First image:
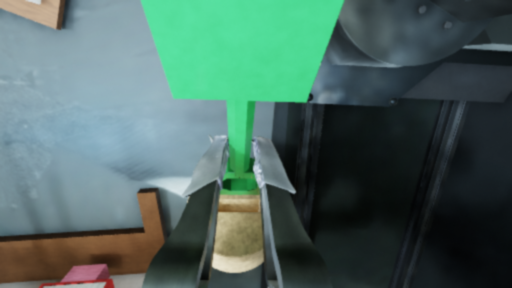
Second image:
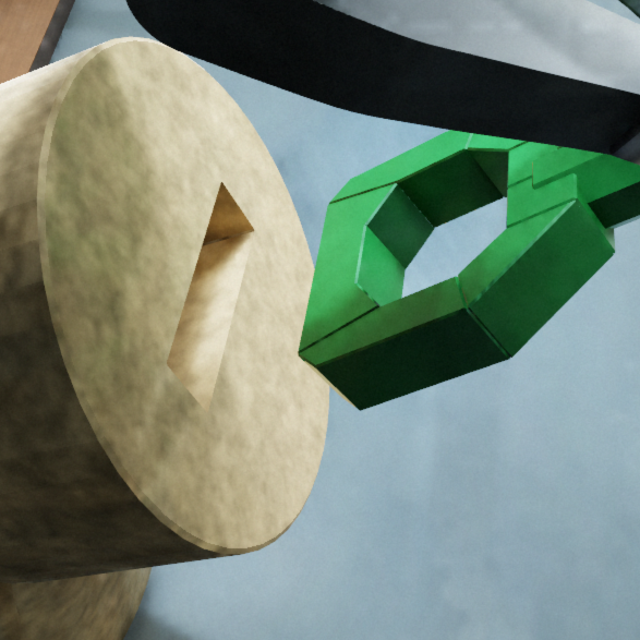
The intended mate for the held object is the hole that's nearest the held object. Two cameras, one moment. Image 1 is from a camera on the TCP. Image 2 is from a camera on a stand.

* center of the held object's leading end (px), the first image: (239, 188)
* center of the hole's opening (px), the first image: (235, 205)
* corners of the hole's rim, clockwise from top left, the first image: (212, 199), (259, 199), (260, 211), (210, 212)
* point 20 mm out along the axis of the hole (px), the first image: (235, 193)
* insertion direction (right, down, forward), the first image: [-0.06, 0.67, 0.74]
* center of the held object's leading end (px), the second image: (334, 296)
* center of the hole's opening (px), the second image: (215, 290)
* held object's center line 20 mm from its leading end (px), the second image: (445, 249)
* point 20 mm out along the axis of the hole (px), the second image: (327, 260)
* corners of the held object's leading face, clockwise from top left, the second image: (327, 198), (367, 241), (340, 406), (294, 362)
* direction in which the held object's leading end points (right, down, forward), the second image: [-0.78, 0.33, 0.54]
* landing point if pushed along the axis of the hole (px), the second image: (227, 322)
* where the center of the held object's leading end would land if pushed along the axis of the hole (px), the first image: (239, 200)

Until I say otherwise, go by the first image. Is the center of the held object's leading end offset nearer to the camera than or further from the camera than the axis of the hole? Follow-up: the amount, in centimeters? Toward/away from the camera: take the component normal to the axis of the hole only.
further, 0.51 cm

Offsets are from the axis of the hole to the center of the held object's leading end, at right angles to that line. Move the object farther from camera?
No

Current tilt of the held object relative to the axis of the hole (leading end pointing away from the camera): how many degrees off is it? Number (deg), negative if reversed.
11

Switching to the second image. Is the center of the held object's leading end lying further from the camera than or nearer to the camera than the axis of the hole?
further

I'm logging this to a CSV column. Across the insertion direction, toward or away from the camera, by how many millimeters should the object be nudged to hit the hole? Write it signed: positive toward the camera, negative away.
1.4

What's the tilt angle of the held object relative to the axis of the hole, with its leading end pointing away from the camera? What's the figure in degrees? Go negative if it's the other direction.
7

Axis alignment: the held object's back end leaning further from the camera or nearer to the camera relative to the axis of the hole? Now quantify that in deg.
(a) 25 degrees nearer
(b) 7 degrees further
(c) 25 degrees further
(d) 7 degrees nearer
d

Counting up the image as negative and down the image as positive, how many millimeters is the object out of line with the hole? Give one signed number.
+5.5 mm

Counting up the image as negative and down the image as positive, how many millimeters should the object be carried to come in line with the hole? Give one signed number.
-5.5 mm
